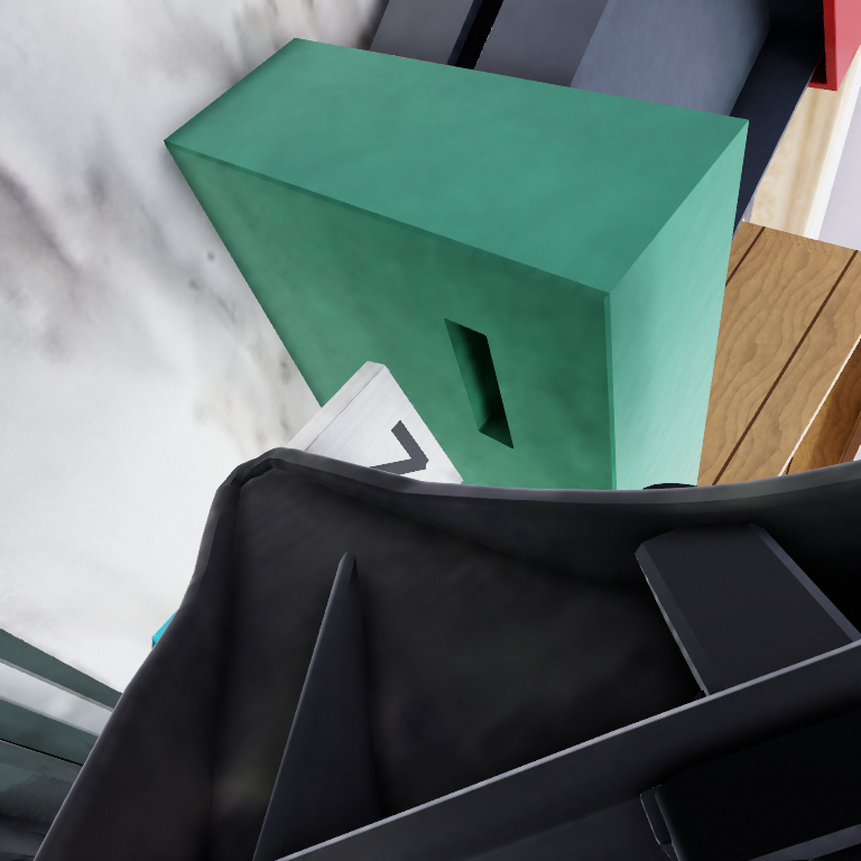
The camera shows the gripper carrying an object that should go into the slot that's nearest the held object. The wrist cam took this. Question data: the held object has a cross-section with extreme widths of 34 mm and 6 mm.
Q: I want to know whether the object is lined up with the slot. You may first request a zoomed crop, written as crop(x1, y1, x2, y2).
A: crop(290, 200, 610, 520)
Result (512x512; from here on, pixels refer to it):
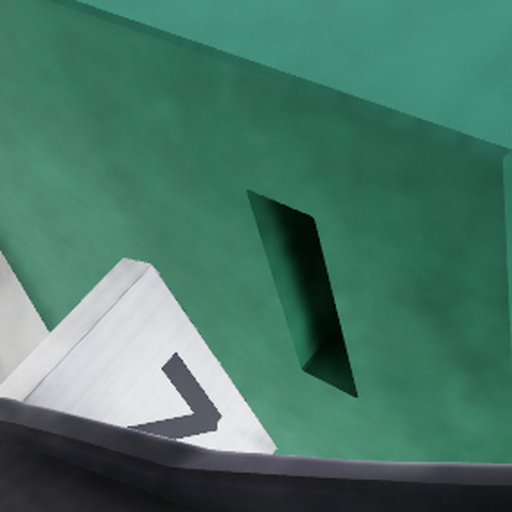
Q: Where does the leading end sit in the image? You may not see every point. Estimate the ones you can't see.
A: [205, 357]
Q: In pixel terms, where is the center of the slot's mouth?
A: [307, 303]
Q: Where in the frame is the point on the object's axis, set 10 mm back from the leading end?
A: [154, 413]
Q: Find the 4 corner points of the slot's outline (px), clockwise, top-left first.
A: [245, 188], [314, 217], [358, 399], [301, 370]
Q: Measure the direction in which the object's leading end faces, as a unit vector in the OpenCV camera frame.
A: [0.62, -0.71, 0.34]
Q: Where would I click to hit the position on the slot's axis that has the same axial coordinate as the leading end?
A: [241, 380]
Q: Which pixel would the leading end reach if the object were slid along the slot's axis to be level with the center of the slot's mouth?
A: [270, 281]
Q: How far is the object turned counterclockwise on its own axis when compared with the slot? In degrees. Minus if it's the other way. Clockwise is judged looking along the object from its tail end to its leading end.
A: 19
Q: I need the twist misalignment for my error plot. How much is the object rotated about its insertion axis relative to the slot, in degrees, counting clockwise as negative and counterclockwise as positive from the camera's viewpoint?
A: 19°
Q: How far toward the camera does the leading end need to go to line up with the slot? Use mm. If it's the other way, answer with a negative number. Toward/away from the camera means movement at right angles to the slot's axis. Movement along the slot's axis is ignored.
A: 2.0
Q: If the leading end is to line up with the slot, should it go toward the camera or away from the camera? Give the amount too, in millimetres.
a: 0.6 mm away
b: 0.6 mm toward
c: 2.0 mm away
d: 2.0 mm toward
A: d
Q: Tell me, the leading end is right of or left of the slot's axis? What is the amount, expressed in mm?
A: 5.4 mm left
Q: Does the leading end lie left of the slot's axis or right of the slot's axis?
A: left
